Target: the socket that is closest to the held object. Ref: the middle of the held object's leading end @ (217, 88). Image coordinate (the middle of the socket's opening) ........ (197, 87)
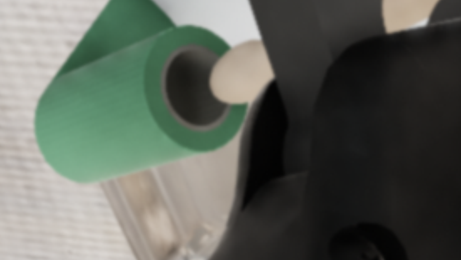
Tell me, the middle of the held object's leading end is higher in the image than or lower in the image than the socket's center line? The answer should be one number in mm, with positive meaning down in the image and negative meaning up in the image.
1.8

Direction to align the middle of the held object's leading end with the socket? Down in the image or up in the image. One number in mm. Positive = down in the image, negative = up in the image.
-1.8

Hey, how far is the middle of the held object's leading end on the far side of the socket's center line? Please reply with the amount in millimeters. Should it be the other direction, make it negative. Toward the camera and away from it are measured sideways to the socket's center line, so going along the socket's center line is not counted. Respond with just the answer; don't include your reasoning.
1.9

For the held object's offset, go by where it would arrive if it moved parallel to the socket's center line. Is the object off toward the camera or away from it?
away

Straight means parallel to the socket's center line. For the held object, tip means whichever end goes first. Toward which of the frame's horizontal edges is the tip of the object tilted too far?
Toward the bottom edge

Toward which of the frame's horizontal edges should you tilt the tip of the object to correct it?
Toward the top edge

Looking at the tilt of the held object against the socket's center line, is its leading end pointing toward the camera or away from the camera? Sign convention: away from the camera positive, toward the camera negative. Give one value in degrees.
-13
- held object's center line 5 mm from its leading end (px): (232, 80)
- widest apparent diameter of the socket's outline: 78 px
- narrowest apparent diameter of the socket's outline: 62 px
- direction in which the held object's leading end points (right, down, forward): [-0.75, 0.43, 0.50]
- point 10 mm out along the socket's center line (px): (223, 78)
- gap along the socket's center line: 4.3 mm
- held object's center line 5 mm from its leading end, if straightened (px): (229, 84)
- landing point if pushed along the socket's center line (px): (206, 92)
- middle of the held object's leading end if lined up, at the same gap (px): (208, 83)
